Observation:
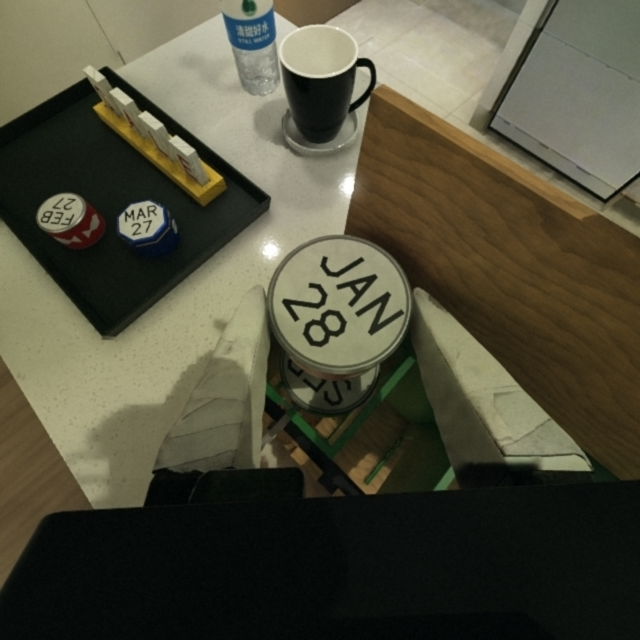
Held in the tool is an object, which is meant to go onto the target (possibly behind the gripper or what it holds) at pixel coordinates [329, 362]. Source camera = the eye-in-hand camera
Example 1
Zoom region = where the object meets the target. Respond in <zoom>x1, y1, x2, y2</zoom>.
<zoom>210, 180, 450, 420</zoom>
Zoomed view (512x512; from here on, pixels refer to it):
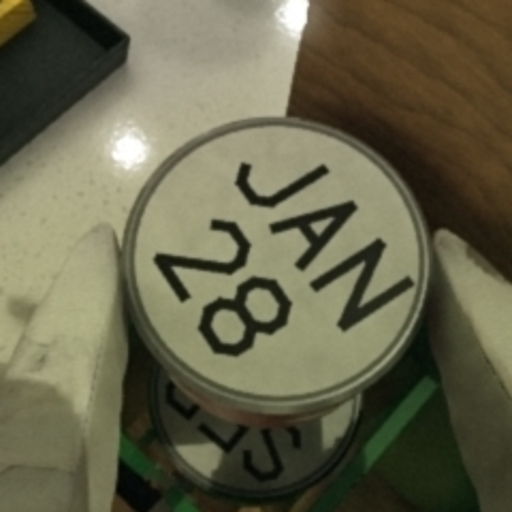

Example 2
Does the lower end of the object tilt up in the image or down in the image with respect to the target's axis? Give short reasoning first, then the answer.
Lower end at [268, 306]
30 mm back along its center line: [274, 264]
If it were straight, that would be at [275, 253]
The difference has a component of 11.2 px down in the image
At about 5.12 px/mm, that's 11.2 / 5.12 = 2.2 mm
Its back end leans asin(2.2 / 30) = 4° that way, so its lower end points up in the image
=> Up

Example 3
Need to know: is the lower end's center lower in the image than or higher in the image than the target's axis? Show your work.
Lower end at [268, 306], target at [254, 388]
Gap along the axis ≈ 21.5 mm
Pushed straight on, it lands at [265, 333]
Its miss has a component of 55.1 px up in the image
Scale that way ≈ 3.88 px/mm
Offset = 55.1 / 3.88 = 14.2 mm
=> Higher

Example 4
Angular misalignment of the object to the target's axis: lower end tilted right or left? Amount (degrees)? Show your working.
Lower end at [268, 306]
30 mm back along its center line: [274, 264]
If it were straight, that would be at [275, 253]
The difference has a component of 0.9 px left
At about 5.55 px/mm, that's 0.9 / 5.55 = 0.2 mm
Its back end leans asin(0.2 / 30) = 0° that way
=> 0°

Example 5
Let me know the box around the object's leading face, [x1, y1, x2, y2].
[148, 195, 389, 428]

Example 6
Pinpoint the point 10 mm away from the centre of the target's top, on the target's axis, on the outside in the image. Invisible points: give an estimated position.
[255, 379]

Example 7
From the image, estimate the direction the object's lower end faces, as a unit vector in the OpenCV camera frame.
[0.01, 0.26, 0.97]
